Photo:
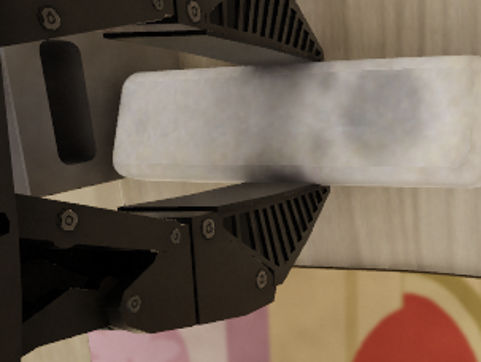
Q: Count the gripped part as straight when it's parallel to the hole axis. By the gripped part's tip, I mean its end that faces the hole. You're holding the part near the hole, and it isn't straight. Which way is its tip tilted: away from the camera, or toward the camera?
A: away
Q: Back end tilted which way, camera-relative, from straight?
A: Toward the camera.
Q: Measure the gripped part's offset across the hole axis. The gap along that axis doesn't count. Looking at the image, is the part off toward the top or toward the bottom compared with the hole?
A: It's off toward the bottom of the image.
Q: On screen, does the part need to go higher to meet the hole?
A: Yes
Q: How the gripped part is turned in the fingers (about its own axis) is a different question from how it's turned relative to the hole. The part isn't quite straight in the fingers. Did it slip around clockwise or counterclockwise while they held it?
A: It slipped around clockwise, 14 degrees.
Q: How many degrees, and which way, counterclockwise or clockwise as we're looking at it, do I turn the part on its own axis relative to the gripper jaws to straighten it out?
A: 14 degrees counterclockwise
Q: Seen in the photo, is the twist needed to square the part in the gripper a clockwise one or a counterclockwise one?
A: It's a counterclockwise twist.
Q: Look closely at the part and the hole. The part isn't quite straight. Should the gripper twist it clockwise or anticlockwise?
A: anticlockwise
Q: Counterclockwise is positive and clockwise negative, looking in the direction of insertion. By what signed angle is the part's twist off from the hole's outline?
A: -19°
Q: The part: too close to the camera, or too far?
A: Too far
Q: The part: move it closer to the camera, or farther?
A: Closer
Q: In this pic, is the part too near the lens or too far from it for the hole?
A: Too far
